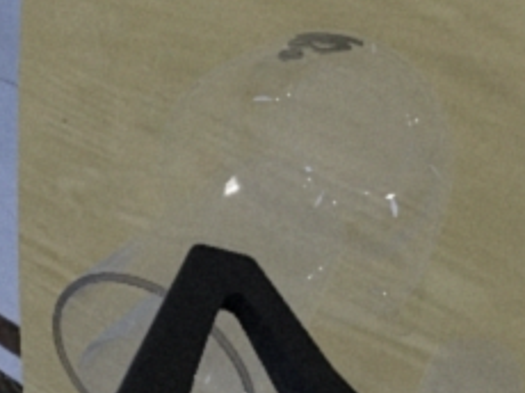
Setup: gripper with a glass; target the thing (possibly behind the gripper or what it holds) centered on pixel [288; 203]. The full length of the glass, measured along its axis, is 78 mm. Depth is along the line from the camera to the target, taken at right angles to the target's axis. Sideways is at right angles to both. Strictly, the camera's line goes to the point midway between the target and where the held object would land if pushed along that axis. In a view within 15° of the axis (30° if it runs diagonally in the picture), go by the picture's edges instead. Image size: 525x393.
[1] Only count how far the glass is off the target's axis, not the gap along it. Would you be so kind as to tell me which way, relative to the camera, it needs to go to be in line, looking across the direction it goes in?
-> Toward the camera

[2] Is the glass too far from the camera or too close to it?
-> Too far from the camera, by 6.9 mm.

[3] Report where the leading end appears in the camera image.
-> [275, 221]

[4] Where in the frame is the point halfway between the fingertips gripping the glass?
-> [181, 328]

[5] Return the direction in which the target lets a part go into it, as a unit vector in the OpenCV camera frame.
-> [0.51, -0.50, 0.70]

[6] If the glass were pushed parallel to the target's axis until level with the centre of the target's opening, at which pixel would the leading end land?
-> [278, 218]

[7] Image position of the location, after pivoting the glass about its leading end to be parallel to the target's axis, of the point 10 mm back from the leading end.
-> [263, 236]
